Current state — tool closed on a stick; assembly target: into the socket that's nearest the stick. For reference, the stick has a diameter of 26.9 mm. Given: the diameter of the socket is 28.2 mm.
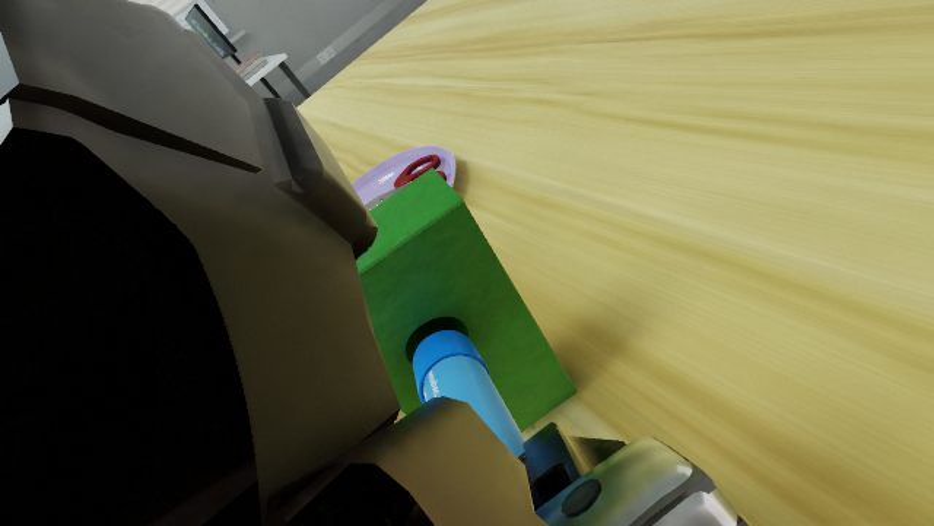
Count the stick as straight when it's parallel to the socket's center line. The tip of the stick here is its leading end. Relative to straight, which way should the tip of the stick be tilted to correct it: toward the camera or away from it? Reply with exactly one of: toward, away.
toward
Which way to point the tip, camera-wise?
Toward the camera.
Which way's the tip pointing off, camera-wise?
Away from the camera.
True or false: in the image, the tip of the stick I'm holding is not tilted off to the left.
True
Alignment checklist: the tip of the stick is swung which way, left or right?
right
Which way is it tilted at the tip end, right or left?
right
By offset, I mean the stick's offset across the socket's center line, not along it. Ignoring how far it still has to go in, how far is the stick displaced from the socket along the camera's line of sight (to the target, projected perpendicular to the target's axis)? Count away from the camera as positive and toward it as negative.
+2.5 mm
